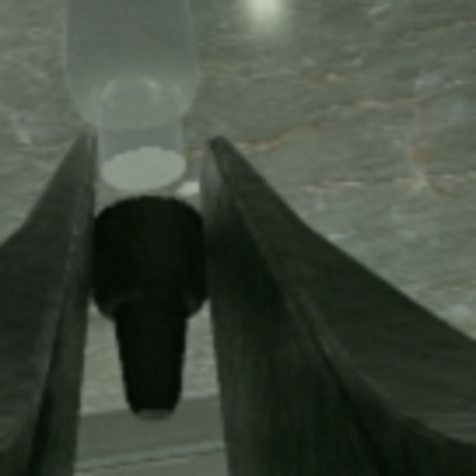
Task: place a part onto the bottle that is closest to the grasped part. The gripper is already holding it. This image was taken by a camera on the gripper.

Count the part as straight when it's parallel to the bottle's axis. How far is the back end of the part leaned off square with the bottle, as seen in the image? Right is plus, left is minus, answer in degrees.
-4°
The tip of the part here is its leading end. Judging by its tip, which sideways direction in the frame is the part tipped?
Right
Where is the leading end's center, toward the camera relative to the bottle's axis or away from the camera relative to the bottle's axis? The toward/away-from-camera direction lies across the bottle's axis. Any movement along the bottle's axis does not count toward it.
away
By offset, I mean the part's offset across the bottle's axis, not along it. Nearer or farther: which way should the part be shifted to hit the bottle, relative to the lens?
Nearer
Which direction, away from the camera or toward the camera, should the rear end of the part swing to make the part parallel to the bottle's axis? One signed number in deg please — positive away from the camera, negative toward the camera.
+1
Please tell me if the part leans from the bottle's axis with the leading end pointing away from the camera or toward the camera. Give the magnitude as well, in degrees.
1° away
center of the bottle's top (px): (143, 170)
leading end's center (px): (148, 222)
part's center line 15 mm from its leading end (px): (151, 329)
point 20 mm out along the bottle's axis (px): (158, 311)
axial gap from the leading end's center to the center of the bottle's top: 5 mm
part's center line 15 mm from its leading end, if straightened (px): (159, 329)
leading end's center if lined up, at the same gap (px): (147, 205)
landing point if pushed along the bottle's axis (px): (144, 186)
